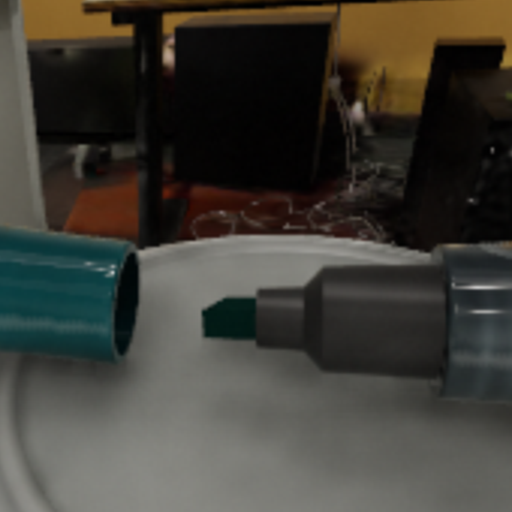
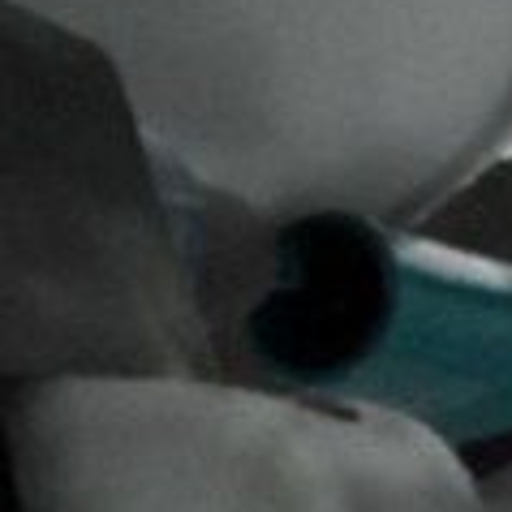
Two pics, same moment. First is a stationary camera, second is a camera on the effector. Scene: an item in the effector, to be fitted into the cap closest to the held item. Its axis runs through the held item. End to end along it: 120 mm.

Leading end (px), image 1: [204, 319]
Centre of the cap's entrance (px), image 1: [127, 303]
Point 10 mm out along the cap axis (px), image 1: [204, 312]
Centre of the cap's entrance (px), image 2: [316, 297]
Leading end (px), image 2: [285, 270]
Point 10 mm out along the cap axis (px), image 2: [256, 277]
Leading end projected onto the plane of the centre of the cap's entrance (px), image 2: [346, 291]
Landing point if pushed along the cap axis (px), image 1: [121, 309]
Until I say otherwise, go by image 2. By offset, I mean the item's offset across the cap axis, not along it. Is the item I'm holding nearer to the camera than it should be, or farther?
It's nearer than it should be.
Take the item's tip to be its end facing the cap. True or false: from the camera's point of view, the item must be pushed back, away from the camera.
True
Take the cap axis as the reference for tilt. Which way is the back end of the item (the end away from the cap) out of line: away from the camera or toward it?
Toward it
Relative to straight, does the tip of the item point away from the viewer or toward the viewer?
away
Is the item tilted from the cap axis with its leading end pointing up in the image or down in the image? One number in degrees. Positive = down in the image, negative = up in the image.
-4.7
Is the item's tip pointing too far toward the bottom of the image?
No
